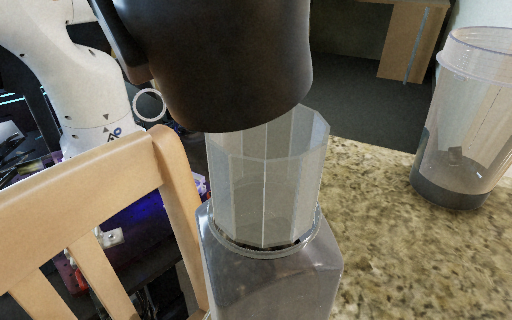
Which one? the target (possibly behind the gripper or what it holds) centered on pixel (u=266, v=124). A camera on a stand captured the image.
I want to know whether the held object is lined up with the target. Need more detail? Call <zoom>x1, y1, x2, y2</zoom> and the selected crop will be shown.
<zoom>110, 0, 380, 270</zoom>
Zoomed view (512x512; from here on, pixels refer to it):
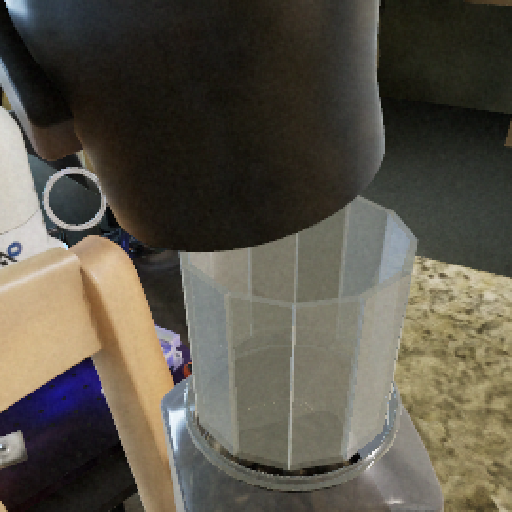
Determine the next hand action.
Tilt the held object's top 12° right and 8° farther from the camera, pivoting on its bottom. Move the held object 8.9 mm right and 6.4 mm closer to the camera. Then slide it straight on.
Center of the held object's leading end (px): (244, 162)
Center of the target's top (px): (297, 236)
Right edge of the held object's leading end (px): (383, 136)
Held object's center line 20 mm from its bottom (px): (211, 41)
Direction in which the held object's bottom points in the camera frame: [0.20, 0.70, 0.68]
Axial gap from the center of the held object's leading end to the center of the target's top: 10.6 mm
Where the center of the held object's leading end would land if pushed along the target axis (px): (246, 218)
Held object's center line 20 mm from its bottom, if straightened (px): (240, 32)
